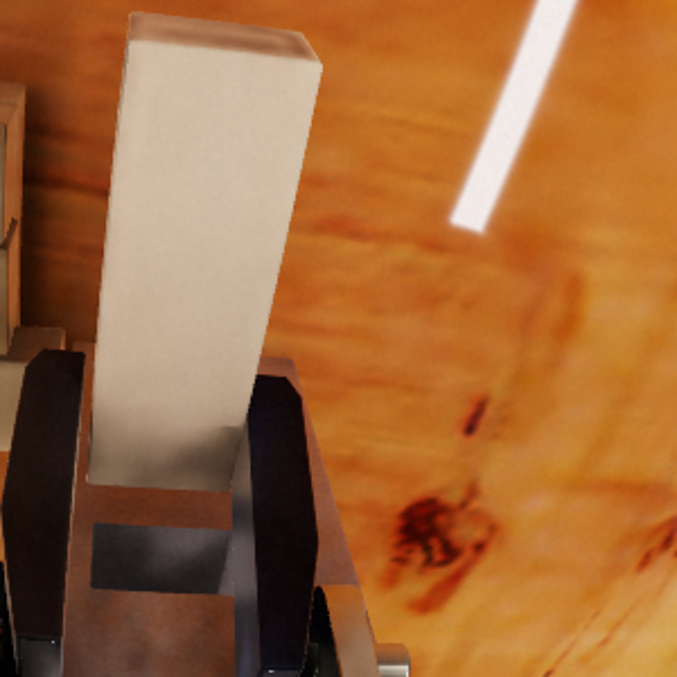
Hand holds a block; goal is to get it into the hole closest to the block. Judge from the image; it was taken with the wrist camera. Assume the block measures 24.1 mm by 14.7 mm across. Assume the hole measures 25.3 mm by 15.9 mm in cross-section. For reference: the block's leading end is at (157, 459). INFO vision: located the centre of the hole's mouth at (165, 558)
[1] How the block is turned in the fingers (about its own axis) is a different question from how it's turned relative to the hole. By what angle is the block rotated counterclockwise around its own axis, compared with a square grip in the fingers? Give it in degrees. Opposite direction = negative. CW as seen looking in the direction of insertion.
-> +0.7
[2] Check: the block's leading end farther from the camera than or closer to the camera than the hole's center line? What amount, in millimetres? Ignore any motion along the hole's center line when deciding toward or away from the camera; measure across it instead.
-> farther, 10.7 mm
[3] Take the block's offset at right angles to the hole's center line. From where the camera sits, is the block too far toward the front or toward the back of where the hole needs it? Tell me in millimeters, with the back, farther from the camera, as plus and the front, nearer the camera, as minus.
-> +10.7 mm
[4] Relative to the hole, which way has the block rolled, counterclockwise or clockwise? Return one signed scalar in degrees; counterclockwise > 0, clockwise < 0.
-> +0.6
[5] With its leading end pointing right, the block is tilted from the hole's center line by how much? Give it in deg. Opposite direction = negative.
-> -0.5
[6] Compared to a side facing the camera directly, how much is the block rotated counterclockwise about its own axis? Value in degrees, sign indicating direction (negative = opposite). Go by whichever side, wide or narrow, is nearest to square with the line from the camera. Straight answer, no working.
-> +7.4
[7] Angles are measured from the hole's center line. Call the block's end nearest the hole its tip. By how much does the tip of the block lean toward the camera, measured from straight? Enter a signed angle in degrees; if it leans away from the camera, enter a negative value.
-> -4.8°
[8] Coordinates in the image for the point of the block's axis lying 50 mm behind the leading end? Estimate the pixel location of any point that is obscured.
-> (195, 206)
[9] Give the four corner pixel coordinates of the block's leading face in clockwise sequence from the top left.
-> (89, 425), (221, 434), (229, 493), (86, 485)
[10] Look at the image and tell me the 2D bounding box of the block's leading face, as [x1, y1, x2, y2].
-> [86, 425, 229, 493]
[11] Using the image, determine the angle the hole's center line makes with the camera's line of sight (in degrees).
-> 42.7 degrees
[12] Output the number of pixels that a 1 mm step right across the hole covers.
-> 5.8
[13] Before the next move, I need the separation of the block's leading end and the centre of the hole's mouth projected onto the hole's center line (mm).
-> 13.6 mm
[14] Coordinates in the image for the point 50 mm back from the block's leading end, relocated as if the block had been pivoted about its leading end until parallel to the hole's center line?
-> (194, 193)
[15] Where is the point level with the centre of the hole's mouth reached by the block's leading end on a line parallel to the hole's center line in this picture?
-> (149, 513)
